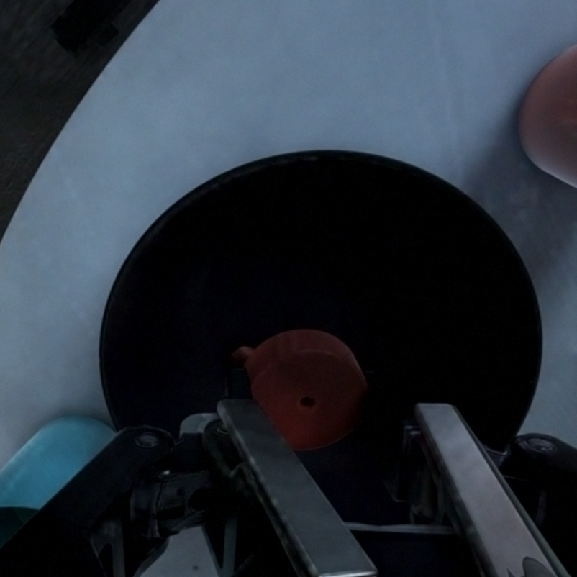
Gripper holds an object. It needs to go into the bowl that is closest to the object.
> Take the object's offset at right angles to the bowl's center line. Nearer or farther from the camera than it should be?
nearer
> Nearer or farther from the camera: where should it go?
farther
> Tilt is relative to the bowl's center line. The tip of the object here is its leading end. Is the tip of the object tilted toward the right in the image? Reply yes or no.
no
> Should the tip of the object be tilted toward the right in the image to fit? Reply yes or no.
yes
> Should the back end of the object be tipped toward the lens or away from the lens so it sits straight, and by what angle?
Toward the lens, 8°
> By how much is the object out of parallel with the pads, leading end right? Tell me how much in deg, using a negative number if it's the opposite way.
-1
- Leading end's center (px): [298, 378]
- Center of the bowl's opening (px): [311, 373]
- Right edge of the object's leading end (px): [356, 364]
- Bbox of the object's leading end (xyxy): [240, 328, 357, 424]
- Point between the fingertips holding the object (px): [299, 387]
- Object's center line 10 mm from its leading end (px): [304, 397]
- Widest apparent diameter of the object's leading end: 117 px
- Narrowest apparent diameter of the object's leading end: 95 px
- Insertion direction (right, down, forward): [0.06, -0.33, 0.94]
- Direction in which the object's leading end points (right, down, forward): [-0.02, -0.44, 0.90]
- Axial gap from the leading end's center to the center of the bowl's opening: 30.7 mm
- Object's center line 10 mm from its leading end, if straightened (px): [302, 394]
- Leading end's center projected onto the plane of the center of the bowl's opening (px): [290, 340]
